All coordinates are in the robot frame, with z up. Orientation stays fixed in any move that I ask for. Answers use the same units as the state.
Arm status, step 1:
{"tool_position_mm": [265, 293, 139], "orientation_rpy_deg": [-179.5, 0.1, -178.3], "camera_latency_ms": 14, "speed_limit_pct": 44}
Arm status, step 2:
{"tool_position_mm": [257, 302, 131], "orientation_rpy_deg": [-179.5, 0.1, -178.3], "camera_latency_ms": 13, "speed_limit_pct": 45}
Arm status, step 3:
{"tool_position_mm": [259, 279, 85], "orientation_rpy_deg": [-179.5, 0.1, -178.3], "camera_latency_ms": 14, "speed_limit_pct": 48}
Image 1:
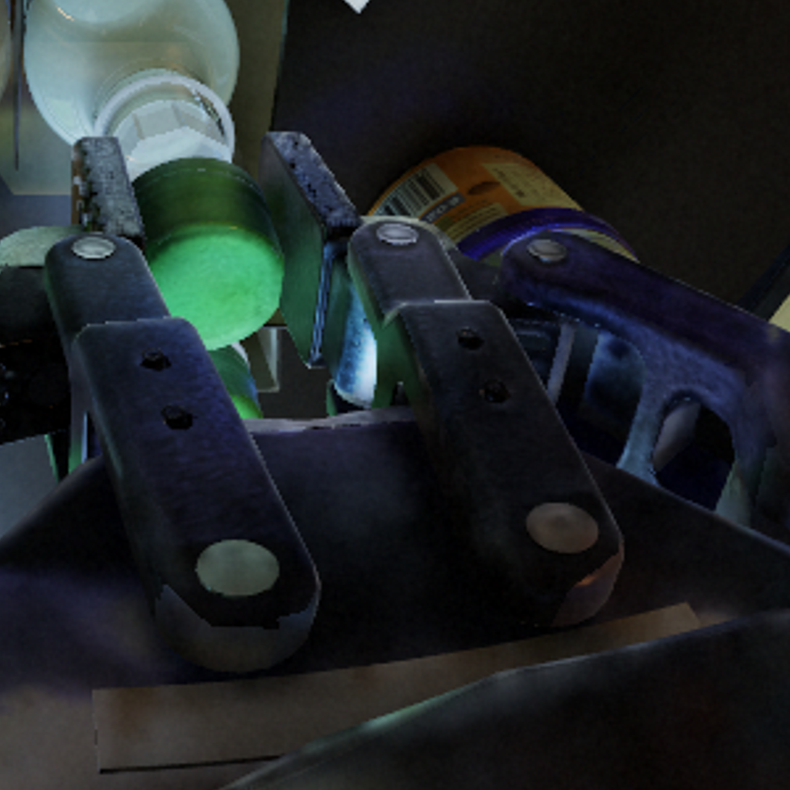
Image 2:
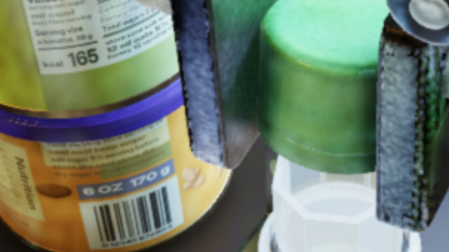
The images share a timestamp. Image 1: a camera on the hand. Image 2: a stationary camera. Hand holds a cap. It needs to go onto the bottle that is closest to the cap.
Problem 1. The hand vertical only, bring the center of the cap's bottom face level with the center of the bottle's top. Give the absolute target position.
[259, 279, 76]
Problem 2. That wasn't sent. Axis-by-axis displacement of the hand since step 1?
[-6, -14, -54]
